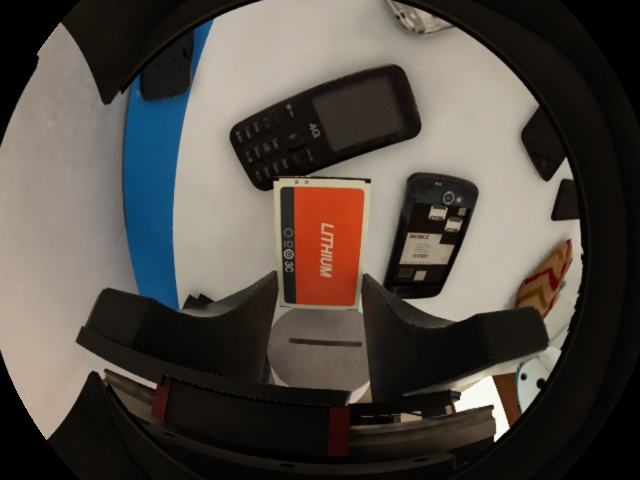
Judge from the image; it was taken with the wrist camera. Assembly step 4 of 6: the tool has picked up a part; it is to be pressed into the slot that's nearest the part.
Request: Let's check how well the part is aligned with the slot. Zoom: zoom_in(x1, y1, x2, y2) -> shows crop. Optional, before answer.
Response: zoom_in(210, 130, 500, 420)
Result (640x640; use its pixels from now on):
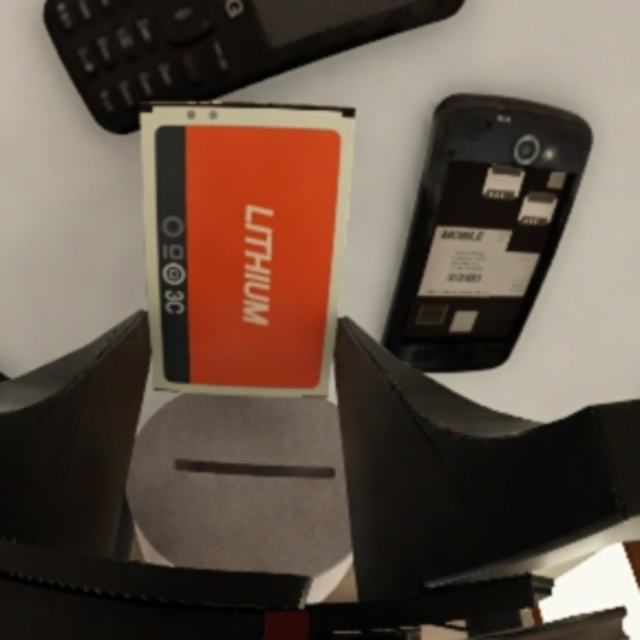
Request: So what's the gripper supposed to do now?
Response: Swing the part's tail end 2° right and 13° closer to the camera, pivoting on its leading end. Shift the part 7 mm right and 10 mm closer to the camera. Then guide it straight in.
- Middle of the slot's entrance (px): [254, 470]
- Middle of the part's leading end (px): [240, 391]
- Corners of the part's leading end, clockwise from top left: [157, 383], [324, 390], [326, 397], [154, 390]
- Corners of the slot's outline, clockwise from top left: [174, 458], [334, 467], [335, 478], [172, 469]
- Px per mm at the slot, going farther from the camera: 2.4
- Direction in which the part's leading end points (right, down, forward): [-0.02, 0.94, 0.34]
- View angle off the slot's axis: 32°
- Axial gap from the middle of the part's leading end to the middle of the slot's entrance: 30 mm
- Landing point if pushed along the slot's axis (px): [237, 445]
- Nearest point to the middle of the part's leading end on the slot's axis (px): [260, 418]
